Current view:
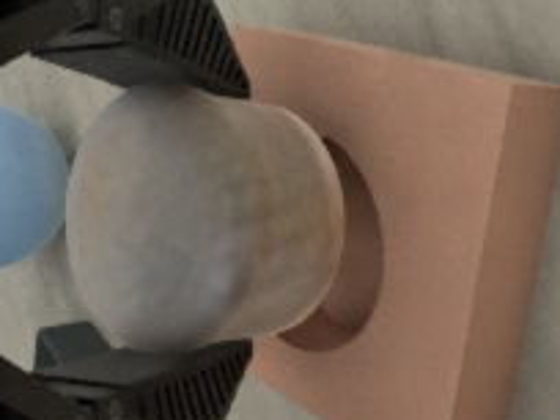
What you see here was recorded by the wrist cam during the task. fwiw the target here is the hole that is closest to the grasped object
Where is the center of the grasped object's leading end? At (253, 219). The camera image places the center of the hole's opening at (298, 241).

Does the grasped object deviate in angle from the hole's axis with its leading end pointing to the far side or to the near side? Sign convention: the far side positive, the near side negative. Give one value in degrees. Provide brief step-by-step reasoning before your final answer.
Leading end at (253, 219)
30 mm back along its center line: (174, 218)
If it were straight, that would be at (164, 230)
The difference has a component of 10.2 px to the near side
At about 2.09 px/mm, that's 10.2 / 2.09 = 4.9 mm
Its rear end leans asin(4.9 / 30) = 9° that way, so its leading end points to the far side
Answer: 9

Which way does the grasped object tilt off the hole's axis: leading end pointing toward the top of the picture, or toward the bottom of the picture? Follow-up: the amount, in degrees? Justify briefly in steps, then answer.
Leading end at (253, 219)
30 mm back along its center line: (174, 218)
If it were straight, that would be at (164, 230)
The difference has a component of 10.4 px toward the top of the picture
At about 4.01 px/mm, that's 10.4 / 4.01 = 2.6 mm
Its rear end leans asin(2.6 / 30) = 5° that way, so its leading end points toward the bottom of the picture
Answer: down, 5 degrees
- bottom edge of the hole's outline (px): (317, 352)
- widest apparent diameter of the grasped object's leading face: 229 px
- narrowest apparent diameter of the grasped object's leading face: 168 px
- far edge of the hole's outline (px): (231, 249)
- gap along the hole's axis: 16.4 mm
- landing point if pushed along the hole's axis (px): (296, 214)
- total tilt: 11 degrees
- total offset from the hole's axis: 8.0 mm
